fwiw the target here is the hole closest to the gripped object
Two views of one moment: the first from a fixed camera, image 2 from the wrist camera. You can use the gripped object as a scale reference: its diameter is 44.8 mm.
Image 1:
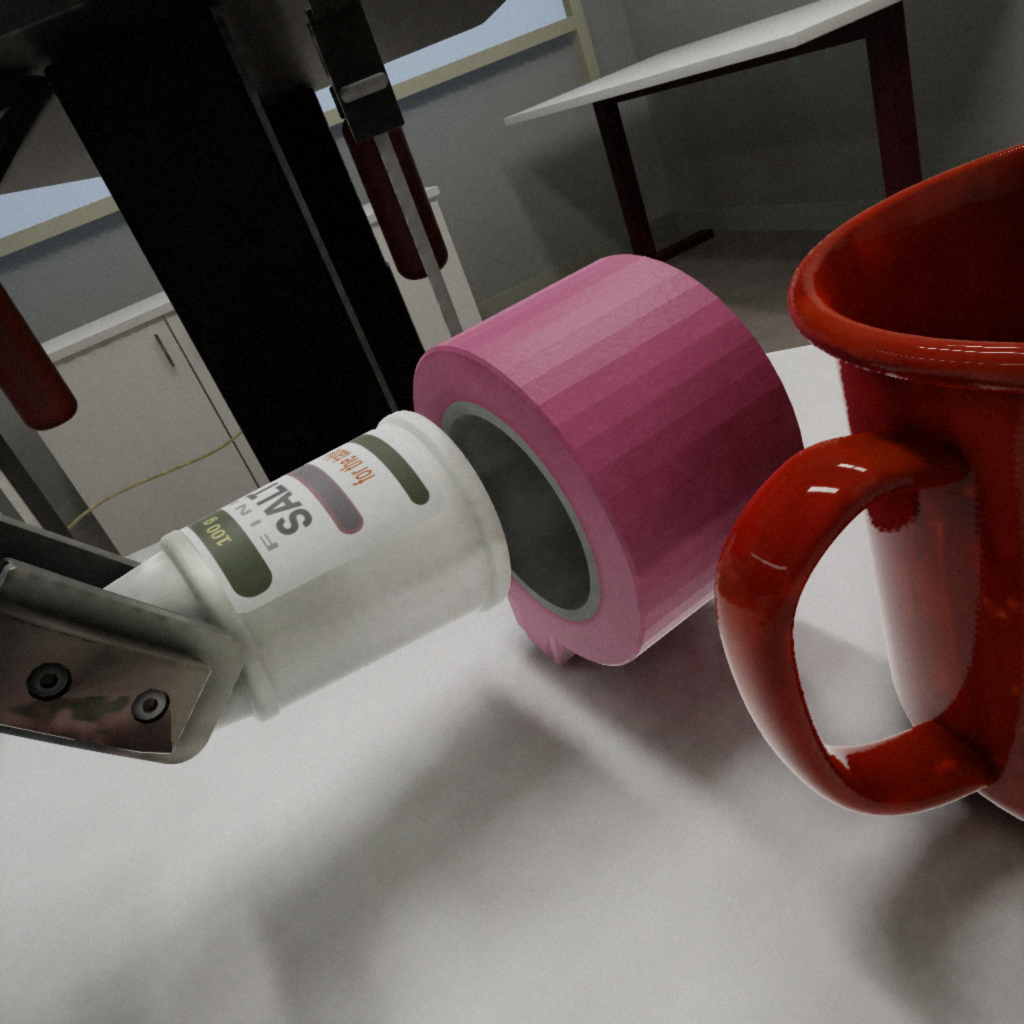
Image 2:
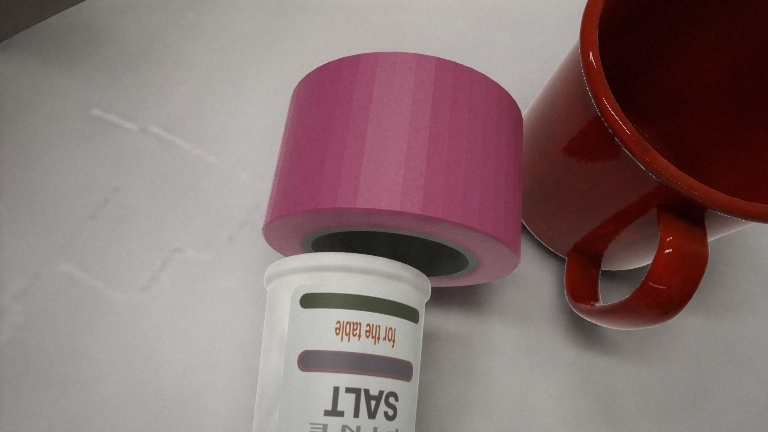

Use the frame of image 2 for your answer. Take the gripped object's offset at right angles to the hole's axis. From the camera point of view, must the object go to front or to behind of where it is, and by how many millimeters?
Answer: To behind, 4.6 mm
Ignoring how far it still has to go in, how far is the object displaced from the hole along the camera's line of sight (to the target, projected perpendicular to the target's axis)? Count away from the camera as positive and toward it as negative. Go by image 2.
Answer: -4.6 mm
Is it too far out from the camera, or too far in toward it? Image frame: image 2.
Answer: Too far in toward the camera, 4.6 mm.
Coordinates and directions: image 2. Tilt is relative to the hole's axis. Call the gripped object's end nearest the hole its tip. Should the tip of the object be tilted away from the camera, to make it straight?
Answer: No
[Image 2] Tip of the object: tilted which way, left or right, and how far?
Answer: 3° to the left
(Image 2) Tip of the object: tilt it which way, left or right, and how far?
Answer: 3° to the right
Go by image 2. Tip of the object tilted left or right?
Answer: Left
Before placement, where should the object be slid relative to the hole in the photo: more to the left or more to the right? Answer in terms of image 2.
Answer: It should be slid more to the right.
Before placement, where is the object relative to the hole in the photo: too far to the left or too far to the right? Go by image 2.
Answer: It's too far to the left.
